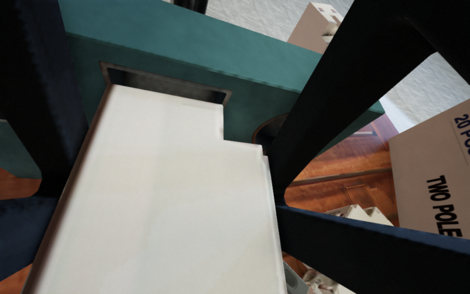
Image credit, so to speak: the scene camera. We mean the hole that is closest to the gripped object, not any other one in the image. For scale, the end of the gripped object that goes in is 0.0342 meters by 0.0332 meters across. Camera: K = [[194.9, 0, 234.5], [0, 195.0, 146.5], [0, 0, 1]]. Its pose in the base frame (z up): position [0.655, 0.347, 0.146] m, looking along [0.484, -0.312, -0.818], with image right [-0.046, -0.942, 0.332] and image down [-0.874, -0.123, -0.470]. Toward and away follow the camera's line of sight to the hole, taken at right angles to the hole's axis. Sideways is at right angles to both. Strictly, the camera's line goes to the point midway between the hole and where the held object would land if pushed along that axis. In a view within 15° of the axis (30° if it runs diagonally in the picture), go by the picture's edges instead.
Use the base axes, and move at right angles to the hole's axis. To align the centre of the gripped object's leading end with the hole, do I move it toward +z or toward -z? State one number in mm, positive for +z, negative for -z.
2.5

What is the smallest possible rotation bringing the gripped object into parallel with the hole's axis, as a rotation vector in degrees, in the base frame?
[0, -1, 1]

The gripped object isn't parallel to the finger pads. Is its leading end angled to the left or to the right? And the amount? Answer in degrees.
0 degrees

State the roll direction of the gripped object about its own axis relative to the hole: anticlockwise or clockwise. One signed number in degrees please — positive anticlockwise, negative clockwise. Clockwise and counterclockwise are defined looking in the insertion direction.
0

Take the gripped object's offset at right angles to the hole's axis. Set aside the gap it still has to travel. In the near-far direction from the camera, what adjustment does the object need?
Move it nearer the camera.

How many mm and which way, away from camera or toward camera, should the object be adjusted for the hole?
2.5 mm toward the camera.

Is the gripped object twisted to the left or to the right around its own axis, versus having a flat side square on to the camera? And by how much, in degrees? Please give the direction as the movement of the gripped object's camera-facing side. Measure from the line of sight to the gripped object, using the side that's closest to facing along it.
left, 2 degrees

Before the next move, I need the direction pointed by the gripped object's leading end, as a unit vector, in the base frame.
[1.00, -0.01, -0.02]

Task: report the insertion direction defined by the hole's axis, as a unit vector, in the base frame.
[1.00, 0.00, 0.00]

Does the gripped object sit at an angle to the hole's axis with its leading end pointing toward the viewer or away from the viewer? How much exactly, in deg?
away, 1 degree

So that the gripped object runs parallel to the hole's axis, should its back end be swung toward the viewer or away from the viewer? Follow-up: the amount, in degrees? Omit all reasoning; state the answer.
away, 1 degree

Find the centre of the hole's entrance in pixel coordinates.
[169, 116]

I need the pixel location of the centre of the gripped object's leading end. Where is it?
[168, 124]

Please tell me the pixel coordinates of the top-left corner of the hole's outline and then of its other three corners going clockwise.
[106, 67], [226, 93], [204, 145], [124, 134]

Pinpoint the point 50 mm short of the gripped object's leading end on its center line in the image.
[142, 287]

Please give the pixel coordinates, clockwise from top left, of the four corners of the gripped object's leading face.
[109, 79], [223, 102], [203, 151], [124, 141]

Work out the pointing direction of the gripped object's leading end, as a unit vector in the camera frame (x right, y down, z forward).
[-0.05, -0.86, 0.50]

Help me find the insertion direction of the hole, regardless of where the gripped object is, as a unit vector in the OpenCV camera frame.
[-0.05, -0.87, 0.48]

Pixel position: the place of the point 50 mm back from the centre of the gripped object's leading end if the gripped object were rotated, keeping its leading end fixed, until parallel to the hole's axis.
[144, 287]

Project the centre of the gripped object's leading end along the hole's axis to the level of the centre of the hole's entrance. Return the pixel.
[168, 120]

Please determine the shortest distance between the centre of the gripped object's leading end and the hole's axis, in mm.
2.5 mm
